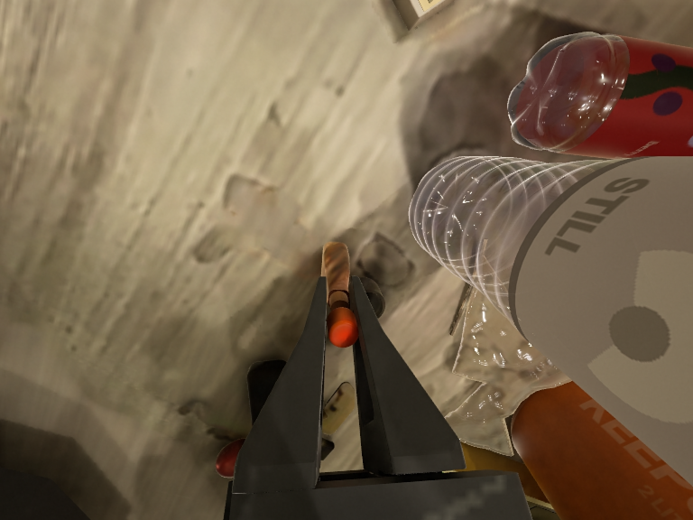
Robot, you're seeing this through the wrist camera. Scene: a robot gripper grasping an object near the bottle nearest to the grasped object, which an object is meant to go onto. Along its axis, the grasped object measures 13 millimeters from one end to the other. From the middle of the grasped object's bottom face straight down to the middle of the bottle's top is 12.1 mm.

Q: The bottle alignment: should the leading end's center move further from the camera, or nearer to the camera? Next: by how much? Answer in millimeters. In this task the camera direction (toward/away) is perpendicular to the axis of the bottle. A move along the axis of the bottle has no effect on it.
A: further, 1.8 mm
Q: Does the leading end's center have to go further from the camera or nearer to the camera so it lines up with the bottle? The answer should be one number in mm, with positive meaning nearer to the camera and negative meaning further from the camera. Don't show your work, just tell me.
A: -1.8
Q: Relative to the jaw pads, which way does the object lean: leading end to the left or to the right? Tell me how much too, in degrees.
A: left, 1°
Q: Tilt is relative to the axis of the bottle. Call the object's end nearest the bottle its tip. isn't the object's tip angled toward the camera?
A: no
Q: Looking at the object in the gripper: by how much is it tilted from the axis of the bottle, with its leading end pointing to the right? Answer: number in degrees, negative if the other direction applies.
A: -1
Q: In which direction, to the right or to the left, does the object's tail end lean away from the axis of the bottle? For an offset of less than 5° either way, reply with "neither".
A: neither
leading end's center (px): (340, 319)
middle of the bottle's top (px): (340, 308)
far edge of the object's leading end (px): (343, 332)
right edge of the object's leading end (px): (355, 317)
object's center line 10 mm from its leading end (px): (343, 331)
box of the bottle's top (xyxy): [330, 300, 349, 317]
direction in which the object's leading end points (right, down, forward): [-0.10, -0.24, 0.96]
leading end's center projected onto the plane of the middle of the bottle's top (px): (338, 305)
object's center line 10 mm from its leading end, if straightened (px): (343, 333)
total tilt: 6°
